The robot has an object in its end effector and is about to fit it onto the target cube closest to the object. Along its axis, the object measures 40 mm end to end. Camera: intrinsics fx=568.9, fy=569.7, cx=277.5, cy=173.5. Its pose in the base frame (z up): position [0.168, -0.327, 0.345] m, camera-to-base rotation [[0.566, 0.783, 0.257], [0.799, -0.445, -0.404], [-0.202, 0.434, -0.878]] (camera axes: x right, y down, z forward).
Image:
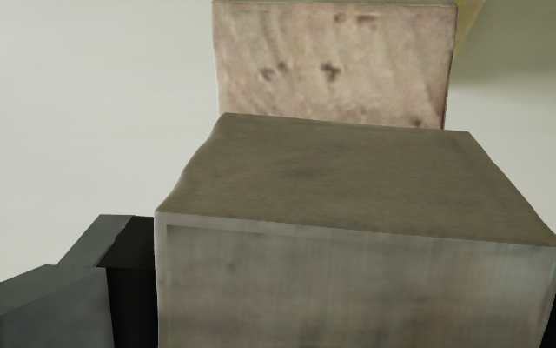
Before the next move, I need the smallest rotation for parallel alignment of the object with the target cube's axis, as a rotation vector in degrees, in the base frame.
[9, 1, 0]

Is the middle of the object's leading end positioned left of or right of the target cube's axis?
Right

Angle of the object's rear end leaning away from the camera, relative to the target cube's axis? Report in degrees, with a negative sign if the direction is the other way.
-7

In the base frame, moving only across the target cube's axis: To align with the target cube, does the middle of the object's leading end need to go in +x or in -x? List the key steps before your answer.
Move right ≈ -7.0 mm, along [0.73, 0.68, 0.00]
Move away from the camera ≈ -7.3 mm, along [0.68, -0.73, 0.00]
x: -7.0 × 0.73 + -7.3 × 0.68 = -10.1 mm
Answer: -x

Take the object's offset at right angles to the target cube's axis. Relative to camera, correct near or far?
Near

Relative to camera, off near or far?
Far

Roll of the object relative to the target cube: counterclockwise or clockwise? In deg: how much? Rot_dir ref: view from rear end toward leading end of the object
4° clockwise

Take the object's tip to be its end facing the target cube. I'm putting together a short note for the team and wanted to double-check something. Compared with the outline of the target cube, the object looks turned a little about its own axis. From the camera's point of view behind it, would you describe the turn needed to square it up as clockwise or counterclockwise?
Counterclockwise

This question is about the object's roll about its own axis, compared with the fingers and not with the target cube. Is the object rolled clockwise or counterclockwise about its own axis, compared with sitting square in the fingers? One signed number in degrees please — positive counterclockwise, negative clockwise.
-3

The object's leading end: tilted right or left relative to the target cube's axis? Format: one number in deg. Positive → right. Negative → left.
-6

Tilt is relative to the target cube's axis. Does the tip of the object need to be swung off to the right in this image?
Yes.

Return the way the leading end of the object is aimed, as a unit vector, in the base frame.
[0.01, -0.16, -0.99]

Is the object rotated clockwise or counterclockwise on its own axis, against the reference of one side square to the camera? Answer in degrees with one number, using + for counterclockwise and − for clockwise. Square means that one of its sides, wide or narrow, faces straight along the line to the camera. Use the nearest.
-7

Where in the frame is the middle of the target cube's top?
(326, 121)

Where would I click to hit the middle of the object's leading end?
(332, 232)

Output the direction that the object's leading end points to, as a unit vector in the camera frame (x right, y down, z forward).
[0.08, -0.35, 0.93]

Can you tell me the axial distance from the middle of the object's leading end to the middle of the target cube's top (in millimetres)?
30.7

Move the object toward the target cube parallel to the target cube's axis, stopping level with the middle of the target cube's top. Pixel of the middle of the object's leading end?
(349, 159)

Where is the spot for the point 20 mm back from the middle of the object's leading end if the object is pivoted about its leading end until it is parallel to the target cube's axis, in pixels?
(316, 305)

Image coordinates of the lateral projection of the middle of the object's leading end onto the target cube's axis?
(303, 185)

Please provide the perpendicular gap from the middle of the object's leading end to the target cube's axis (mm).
10.1
